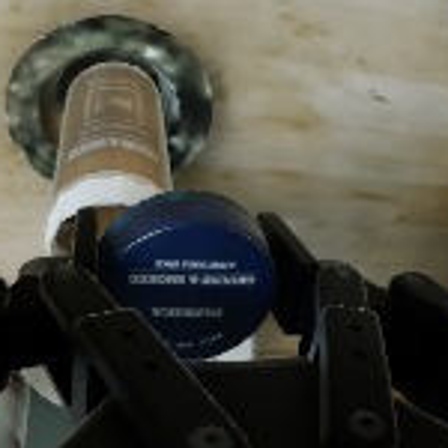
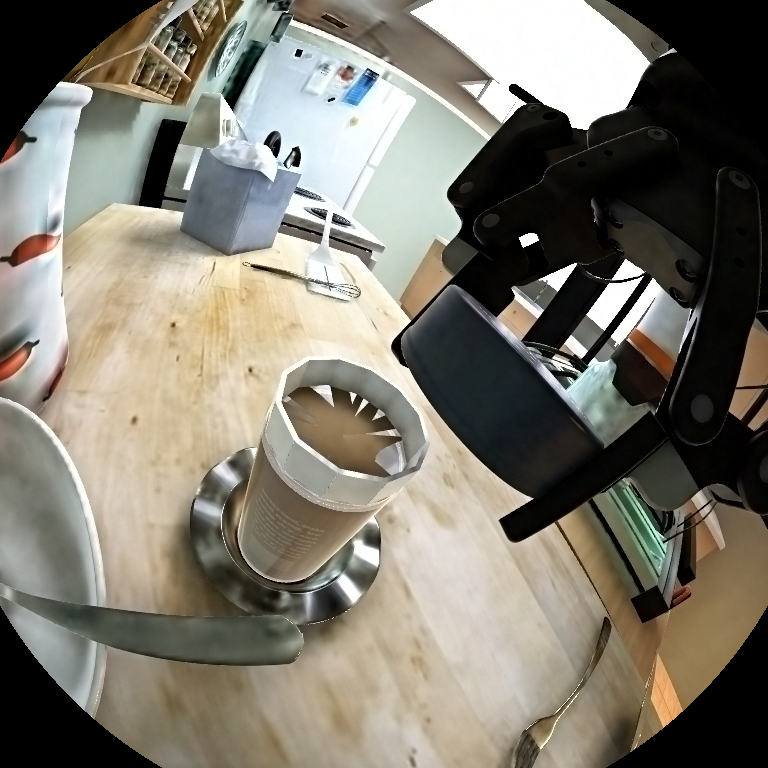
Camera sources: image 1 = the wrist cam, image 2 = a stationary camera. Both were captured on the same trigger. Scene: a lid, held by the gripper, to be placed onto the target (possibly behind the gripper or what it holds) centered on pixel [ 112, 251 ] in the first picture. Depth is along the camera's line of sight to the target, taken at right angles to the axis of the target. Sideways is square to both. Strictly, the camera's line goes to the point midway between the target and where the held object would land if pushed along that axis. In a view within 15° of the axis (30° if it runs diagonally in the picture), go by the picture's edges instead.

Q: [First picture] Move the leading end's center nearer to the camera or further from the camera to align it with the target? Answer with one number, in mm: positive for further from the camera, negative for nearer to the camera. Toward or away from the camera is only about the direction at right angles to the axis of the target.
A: 13.5

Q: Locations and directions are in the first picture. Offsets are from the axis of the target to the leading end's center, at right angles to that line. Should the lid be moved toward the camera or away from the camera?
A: away from the camera

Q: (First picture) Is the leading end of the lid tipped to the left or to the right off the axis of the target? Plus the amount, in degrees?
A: 3° left

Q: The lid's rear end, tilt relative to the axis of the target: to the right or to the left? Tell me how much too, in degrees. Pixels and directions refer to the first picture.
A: 3° right

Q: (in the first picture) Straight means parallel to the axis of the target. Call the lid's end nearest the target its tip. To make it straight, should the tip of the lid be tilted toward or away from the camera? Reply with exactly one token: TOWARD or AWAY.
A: TOWARD
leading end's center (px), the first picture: (181, 266)
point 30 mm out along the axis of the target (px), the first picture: (112, 320)
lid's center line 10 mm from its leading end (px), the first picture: (186, 287)
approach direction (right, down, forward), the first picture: [0.01, -0.62, 0.79]
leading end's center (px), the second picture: (485, 407)
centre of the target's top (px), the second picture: (358, 409)
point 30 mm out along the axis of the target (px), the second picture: (414, 318)
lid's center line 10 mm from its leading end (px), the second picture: (515, 378)
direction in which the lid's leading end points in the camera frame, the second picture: [-0.60, 0.68, 0.42]
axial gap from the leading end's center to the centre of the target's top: 22.0 mm
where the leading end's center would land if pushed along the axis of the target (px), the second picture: (435, 461)
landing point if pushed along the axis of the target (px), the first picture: (174, 217)
